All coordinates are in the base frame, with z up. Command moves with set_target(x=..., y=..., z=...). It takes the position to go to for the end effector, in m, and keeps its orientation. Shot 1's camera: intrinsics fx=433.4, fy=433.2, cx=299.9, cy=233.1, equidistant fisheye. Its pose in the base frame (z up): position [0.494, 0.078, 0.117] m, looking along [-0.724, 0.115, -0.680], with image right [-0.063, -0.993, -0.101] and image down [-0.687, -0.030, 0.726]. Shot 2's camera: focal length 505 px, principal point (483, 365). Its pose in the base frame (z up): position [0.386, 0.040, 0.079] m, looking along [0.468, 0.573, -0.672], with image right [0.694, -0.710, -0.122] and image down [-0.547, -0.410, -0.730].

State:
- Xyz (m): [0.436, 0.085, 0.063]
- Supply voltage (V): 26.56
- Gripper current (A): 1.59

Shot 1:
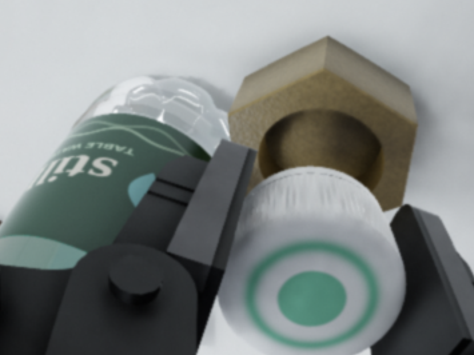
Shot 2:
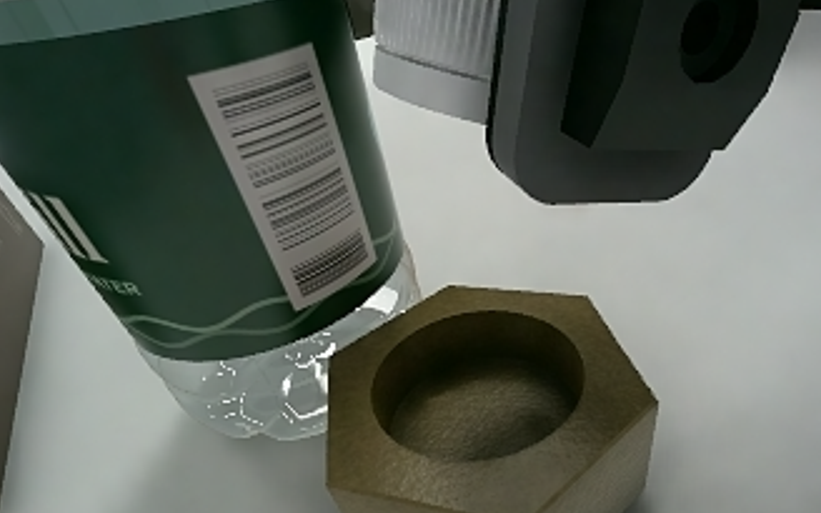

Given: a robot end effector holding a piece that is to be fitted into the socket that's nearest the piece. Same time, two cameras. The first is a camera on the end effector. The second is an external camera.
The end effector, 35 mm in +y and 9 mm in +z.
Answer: set_target(x=0.436, y=0.120, z=0.072)
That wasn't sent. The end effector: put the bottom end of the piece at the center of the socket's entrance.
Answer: set_target(x=0.426, y=0.086, z=0.025)
